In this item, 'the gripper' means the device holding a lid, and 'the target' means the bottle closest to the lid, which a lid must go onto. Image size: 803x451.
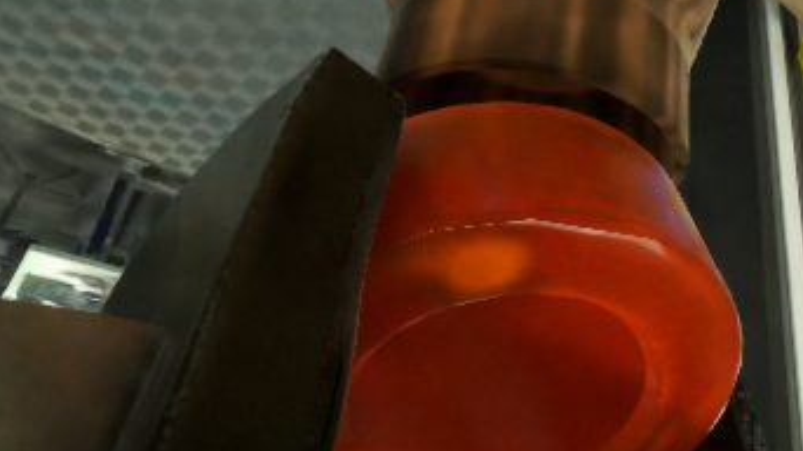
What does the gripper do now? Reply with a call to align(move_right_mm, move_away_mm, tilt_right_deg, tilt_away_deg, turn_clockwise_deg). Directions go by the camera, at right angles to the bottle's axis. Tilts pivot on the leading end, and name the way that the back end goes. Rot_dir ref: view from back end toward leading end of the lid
align(1.5, -2.0, -13, 30, 0)
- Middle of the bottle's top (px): (521, 158)
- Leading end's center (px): (487, 285)
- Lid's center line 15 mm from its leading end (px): (505, 413)
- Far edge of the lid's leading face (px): (490, 416)
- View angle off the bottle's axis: 62 degrees
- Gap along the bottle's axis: 15 mm
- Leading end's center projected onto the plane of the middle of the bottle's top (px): (507, 164)
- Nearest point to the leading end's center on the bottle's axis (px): (502, 282)
